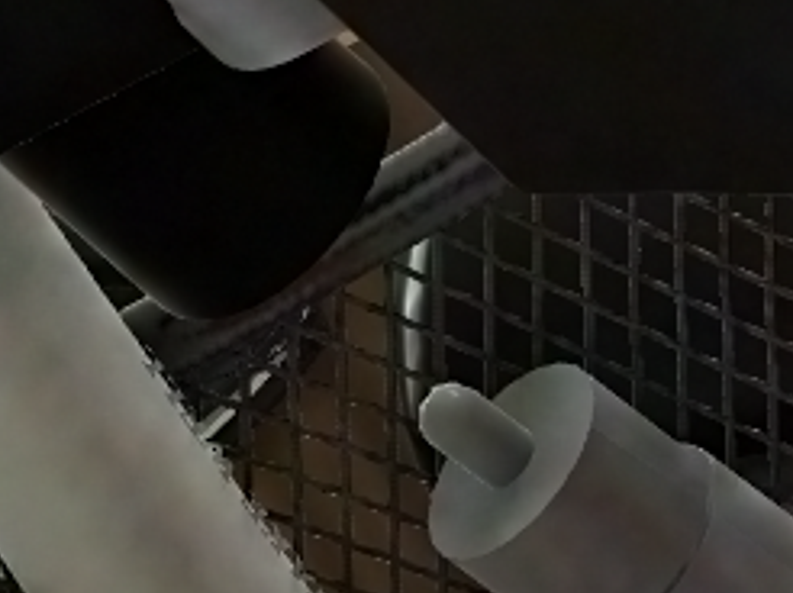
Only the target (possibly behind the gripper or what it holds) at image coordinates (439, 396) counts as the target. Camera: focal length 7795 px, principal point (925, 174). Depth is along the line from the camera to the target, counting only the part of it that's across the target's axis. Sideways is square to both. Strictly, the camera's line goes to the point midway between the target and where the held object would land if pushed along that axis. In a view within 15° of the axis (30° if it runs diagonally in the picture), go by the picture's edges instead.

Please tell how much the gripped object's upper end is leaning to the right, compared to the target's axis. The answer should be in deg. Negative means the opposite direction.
-14
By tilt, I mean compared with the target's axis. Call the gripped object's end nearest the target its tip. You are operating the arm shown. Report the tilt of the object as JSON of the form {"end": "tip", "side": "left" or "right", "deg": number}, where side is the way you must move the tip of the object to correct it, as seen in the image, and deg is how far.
{"end": "tip", "side": "left", "deg": 14}
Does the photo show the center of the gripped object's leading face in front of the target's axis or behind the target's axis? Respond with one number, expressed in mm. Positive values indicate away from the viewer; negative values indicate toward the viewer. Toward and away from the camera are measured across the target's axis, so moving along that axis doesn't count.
-6
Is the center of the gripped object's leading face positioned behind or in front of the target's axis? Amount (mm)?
6 mm in front
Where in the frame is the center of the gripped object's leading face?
(269, 190)
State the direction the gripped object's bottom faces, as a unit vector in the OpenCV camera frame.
[0.60, 0.56, 0.58]
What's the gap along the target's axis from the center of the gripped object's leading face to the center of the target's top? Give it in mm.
23 mm
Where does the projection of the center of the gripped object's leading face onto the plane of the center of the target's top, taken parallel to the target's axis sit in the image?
(441, 461)
